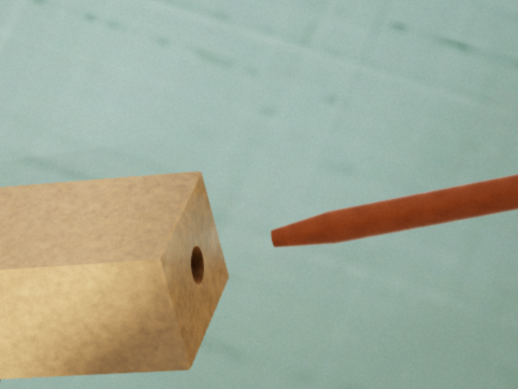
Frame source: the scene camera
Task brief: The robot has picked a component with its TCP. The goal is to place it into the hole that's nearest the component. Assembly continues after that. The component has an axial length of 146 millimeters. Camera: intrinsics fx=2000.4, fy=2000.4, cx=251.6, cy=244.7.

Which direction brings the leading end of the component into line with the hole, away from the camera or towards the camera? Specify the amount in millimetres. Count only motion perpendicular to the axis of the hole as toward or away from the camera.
0 mm
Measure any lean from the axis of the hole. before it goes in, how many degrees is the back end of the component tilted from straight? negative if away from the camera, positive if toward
-3°
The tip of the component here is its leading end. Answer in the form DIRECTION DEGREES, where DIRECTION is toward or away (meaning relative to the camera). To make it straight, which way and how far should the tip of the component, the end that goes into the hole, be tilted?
away 3
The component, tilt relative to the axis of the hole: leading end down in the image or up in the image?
Down
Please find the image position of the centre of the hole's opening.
(197, 265)
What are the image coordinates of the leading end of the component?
(273, 238)
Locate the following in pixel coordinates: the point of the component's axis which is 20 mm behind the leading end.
(371, 219)
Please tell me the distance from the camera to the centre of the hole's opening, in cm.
39.8 cm
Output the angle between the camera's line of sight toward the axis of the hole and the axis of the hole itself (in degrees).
71
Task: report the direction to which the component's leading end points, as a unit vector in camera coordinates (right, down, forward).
[-0.95, 0.19, 0.24]
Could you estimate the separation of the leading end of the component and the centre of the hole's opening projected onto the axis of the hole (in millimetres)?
16
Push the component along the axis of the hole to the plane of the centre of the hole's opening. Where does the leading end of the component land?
(195, 244)
